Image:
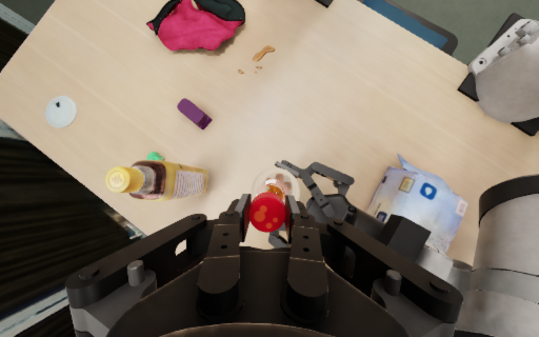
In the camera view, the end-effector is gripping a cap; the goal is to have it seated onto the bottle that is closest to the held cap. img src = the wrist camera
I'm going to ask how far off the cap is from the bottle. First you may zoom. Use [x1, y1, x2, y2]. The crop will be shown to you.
[230, 170, 340, 280]
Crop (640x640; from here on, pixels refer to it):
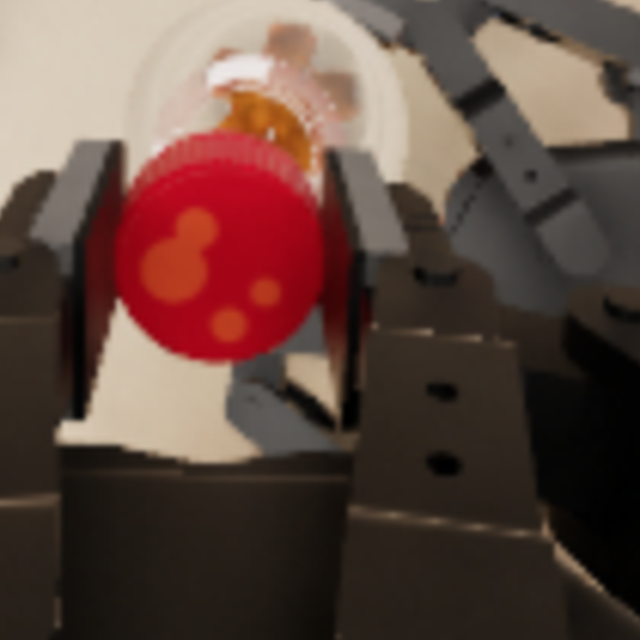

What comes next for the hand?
Swing the cap's rear end 3 degrees to the left and 12 degrees toward the top of the picture, pivoting on its leading end. Move the cap 3.1 mm to the right and 8.8 mm toward the top of the picture. Then guide it straight on.
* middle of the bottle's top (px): [243, 161]
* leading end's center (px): [220, 226]
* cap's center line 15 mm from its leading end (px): [220, 265]
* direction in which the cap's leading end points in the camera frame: [-0.01, -0.14, 0.99]

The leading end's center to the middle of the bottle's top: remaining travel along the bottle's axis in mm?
Can't tell exactly when looking along the axis: roughly 0 to 16 mm. A look from the side would help.
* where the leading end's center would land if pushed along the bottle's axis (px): [224, 218]
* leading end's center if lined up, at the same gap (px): [241, 166]
